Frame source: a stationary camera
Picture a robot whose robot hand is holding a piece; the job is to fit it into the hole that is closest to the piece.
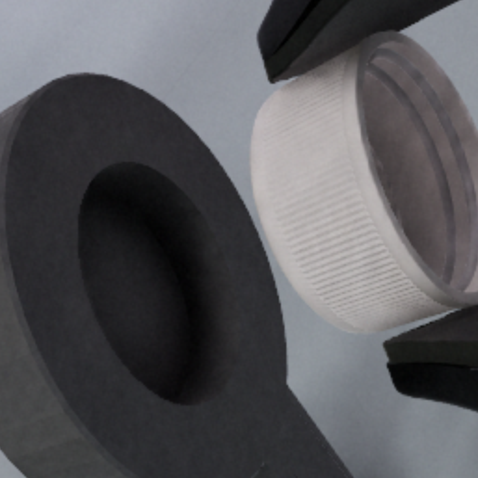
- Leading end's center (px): (322, 213)
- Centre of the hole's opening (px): (164, 282)
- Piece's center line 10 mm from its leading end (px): (401, 180)
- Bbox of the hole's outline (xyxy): [77, 162, 239, 405]
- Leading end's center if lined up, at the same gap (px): (324, 216)
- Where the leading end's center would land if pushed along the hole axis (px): (163, 279)

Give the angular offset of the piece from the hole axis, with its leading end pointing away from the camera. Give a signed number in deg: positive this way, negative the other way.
3
